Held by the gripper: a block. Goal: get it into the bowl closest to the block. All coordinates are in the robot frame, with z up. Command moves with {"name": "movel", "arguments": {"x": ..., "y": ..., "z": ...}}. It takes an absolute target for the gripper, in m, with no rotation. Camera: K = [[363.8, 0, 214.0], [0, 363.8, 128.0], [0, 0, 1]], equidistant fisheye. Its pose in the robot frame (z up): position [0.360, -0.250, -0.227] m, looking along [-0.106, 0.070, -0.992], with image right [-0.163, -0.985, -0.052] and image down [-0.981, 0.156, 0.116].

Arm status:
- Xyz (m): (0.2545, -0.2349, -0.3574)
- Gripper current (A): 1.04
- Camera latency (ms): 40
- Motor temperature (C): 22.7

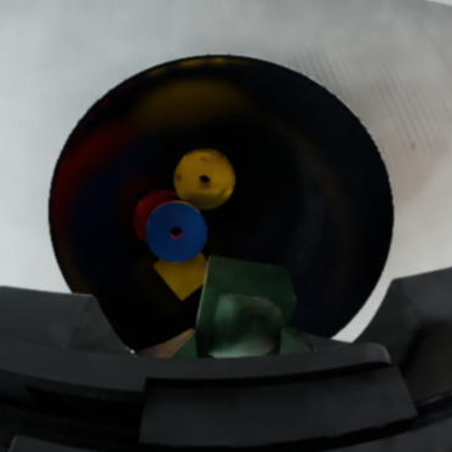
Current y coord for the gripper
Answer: -0.2349
